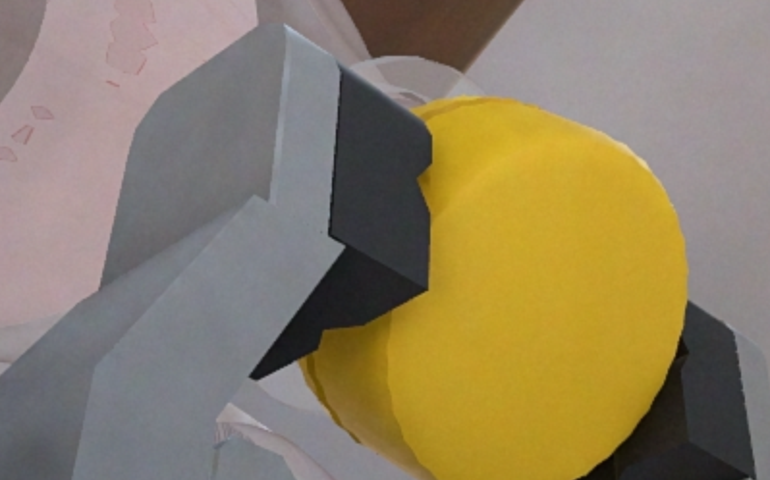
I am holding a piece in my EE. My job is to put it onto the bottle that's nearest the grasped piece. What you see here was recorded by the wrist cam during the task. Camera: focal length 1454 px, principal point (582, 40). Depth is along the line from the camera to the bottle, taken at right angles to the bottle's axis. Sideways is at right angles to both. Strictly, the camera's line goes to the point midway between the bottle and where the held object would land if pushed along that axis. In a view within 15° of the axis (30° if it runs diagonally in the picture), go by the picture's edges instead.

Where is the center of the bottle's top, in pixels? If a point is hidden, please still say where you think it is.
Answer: (388, 241)
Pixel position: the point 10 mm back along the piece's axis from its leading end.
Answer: (519, 306)
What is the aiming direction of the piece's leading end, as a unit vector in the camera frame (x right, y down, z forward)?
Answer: [-0.61, -0.15, 0.78]
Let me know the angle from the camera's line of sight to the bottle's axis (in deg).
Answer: 44
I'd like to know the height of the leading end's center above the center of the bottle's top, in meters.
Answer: 0.009
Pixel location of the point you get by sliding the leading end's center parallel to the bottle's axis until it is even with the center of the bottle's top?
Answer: (387, 241)
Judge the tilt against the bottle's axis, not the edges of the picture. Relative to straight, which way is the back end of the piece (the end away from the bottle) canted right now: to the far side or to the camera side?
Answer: Camera side
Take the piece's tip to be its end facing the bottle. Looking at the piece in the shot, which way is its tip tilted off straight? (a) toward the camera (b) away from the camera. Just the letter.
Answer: b
